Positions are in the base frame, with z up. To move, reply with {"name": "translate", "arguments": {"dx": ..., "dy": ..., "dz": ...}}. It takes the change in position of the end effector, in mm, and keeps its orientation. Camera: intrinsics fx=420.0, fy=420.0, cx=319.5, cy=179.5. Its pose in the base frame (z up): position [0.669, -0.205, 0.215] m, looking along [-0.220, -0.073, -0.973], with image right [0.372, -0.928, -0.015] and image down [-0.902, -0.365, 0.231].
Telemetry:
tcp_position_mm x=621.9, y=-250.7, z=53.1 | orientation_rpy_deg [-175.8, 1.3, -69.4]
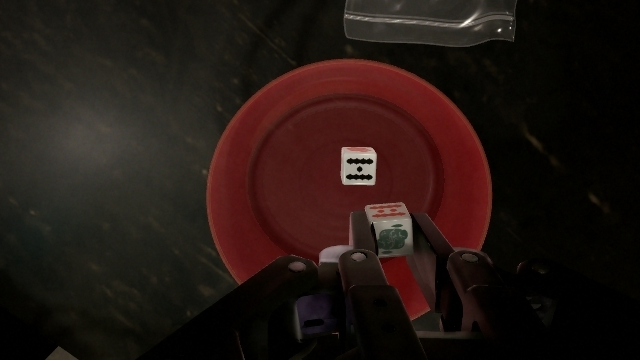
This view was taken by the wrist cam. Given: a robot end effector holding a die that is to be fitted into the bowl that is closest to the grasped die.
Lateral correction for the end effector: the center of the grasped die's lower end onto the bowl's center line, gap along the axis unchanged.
{"name": "translate", "arguments": {"dx": -1.8, "dy": 15.6, "dz": 0.0}}
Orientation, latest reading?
[-175.8, 1.3, -69.4]
